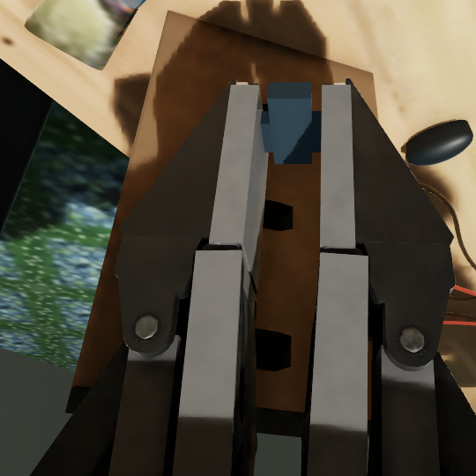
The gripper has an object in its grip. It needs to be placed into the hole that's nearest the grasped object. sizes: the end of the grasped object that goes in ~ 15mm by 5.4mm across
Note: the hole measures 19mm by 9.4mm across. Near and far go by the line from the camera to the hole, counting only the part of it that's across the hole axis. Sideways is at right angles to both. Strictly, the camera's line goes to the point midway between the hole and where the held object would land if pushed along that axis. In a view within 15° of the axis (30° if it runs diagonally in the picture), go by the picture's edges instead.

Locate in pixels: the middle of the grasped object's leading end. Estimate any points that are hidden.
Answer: [293, 155]
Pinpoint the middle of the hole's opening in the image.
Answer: [261, 212]
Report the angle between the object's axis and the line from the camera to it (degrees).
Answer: 35
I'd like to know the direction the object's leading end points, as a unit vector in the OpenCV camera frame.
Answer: [0.07, 0.59, 0.80]
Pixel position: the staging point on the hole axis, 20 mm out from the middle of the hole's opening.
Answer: [287, 176]
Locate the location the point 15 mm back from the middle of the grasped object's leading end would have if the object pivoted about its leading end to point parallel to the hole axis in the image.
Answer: [319, 118]
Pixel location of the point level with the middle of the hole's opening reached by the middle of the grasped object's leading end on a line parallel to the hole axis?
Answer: [256, 210]
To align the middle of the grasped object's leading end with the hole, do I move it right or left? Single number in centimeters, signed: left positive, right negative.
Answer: -0.2
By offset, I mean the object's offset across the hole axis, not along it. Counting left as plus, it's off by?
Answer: 2 mm
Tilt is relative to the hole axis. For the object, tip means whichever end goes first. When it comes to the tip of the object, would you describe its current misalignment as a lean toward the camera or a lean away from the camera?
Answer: Away
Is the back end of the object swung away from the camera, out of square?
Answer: No
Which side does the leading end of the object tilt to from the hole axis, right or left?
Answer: Right
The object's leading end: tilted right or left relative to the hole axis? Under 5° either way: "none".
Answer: Right
